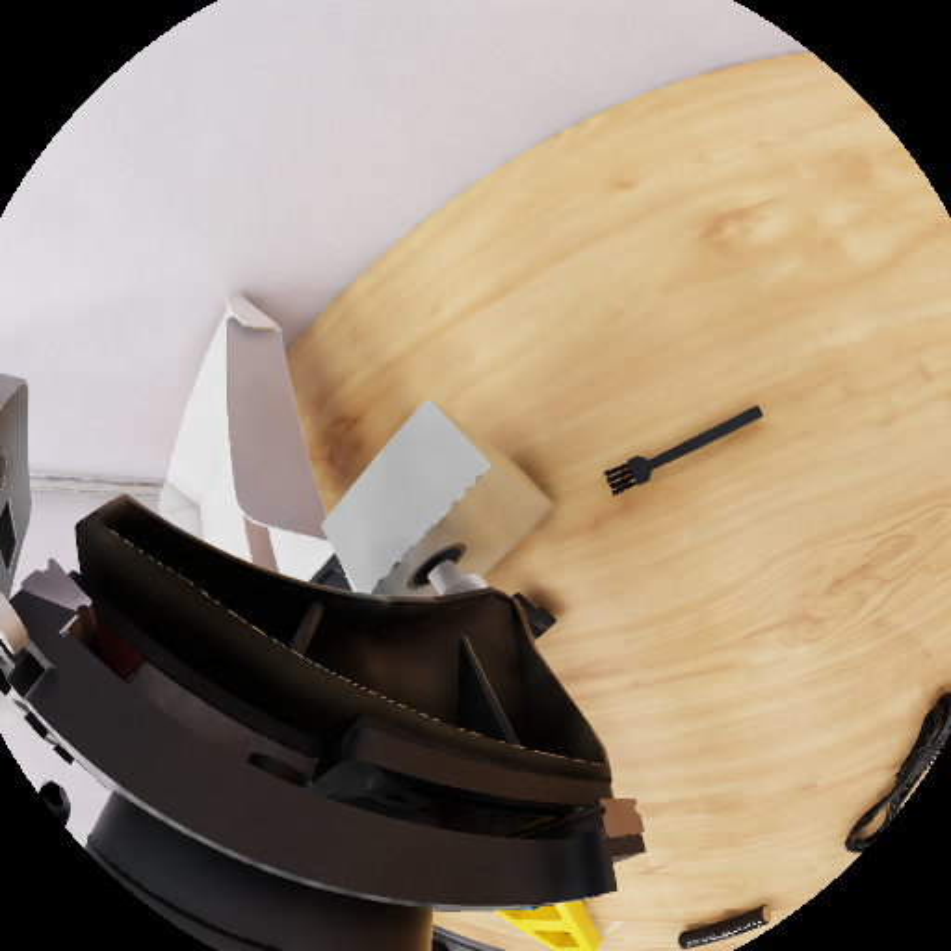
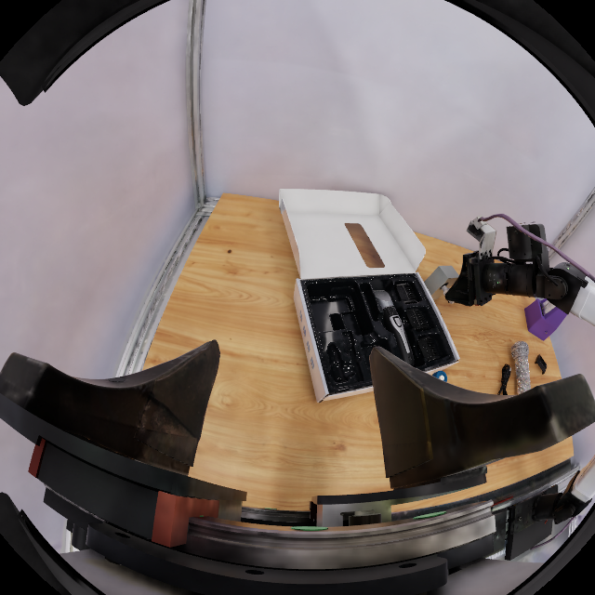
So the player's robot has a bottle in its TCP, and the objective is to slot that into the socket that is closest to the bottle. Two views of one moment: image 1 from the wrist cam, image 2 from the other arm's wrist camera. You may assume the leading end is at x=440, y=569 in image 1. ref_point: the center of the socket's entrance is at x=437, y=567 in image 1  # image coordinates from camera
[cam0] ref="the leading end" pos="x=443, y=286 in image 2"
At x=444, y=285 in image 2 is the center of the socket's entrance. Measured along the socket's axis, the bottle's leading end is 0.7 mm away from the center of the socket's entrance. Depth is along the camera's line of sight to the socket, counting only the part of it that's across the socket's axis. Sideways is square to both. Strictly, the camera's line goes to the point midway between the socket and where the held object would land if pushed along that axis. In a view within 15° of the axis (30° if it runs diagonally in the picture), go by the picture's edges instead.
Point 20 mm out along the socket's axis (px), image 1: x=468, y=607
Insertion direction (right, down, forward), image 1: [-0.60, -0.66, 0.45]
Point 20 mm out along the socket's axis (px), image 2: x=449, y=293
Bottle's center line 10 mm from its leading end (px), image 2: x=446, y=290
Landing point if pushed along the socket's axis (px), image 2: x=443, y=286
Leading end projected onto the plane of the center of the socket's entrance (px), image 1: x=439, y=568
